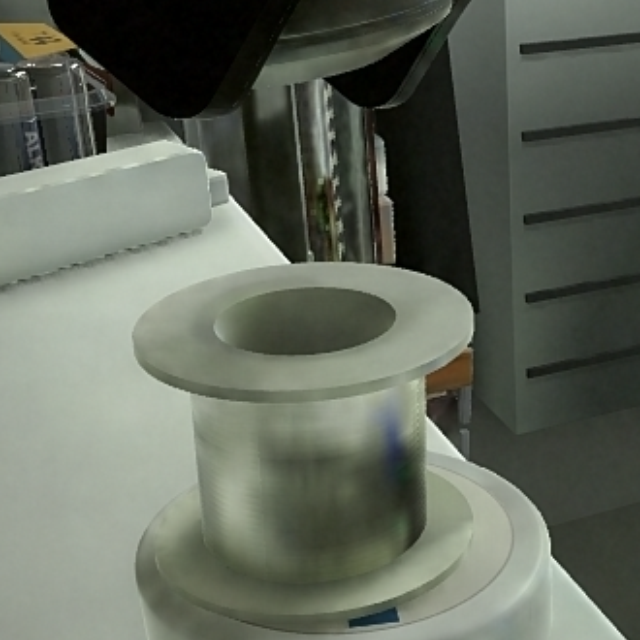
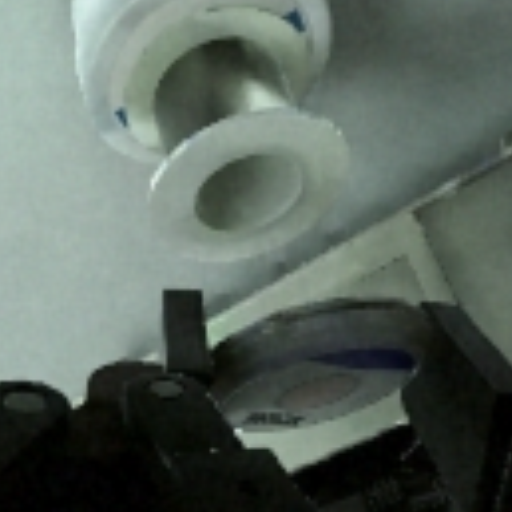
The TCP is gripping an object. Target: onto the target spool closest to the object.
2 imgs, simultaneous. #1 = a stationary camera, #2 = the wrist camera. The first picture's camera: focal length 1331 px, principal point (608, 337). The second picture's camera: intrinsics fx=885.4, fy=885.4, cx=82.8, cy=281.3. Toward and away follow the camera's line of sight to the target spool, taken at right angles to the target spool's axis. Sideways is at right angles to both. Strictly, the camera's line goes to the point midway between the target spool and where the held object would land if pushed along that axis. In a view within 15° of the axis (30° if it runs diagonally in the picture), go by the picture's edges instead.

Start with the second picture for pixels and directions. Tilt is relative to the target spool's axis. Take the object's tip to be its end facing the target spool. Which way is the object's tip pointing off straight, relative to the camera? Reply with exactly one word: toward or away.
toward
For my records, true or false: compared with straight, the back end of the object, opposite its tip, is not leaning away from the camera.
False
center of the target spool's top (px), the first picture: (305, 318)
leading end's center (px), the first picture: (279, 63)
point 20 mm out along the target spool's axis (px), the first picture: (291, 172)
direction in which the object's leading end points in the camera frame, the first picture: [0.09, 0.91, 0.41]
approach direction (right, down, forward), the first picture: [-0.01, 0.91, 0.40]
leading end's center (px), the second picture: (298, 335)
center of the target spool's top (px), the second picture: (249, 195)
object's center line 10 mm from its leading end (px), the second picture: (315, 386)
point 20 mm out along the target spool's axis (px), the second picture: (276, 274)
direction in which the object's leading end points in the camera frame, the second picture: [-0.18, -0.85, 0.49]
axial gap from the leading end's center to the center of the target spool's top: 33.8 mm
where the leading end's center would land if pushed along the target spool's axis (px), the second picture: (250, 195)
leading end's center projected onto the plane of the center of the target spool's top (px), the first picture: (303, 318)
